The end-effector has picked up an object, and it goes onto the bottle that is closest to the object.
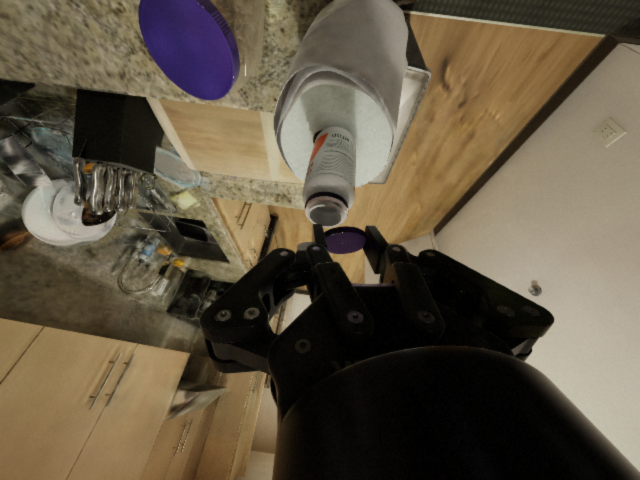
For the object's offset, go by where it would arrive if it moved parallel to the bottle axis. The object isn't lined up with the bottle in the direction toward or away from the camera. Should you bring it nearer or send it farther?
Farther

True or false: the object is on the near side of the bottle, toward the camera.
True

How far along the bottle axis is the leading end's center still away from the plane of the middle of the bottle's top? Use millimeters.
22.3 mm

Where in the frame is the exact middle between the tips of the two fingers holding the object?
(343, 235)

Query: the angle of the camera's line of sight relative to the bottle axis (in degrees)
51

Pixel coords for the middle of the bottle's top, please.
(325, 217)

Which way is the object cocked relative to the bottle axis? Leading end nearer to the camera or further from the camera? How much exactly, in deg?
4° nearer

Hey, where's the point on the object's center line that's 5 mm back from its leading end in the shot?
(343, 244)

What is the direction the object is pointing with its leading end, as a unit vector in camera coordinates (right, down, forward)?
[-0.02, -0.88, 0.48]

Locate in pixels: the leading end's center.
(343, 238)

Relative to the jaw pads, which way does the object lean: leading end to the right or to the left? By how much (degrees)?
Unclear from this view: probably between 25° left and 14° right. I'd look again from closer, or from another side.

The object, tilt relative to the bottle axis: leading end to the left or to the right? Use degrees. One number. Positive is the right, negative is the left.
-8

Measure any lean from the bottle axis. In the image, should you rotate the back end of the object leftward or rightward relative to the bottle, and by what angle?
Leftward, 8°

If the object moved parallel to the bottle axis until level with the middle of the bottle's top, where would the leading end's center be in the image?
(344, 217)
